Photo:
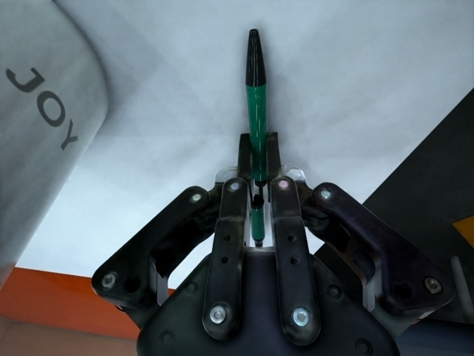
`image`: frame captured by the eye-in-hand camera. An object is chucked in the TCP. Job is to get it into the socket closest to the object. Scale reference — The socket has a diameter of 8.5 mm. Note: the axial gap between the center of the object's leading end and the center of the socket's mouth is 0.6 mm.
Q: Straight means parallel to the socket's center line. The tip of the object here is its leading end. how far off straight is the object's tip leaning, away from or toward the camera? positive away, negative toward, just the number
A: +4°

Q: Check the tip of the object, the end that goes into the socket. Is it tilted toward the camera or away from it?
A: Away from it

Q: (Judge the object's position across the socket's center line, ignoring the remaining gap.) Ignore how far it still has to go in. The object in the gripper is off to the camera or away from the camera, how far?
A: Away from the camera, 3.0 mm.

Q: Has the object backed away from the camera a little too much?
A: Yes

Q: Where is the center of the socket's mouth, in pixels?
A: (256, 201)

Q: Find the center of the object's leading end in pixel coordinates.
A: (261, 197)

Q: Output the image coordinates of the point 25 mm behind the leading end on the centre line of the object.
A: (260, 172)

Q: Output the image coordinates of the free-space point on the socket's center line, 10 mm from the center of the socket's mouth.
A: (255, 191)

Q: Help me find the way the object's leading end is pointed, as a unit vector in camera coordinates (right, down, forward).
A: [0.10, 0.70, 0.71]

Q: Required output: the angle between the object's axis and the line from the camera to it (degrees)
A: 40

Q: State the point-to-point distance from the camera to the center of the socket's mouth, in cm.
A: 18.6 cm

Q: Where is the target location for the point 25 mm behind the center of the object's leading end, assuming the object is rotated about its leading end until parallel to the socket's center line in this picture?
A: (260, 170)

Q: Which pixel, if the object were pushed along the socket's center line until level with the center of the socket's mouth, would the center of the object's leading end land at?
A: (261, 198)

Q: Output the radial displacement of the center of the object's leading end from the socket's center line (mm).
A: 4.6
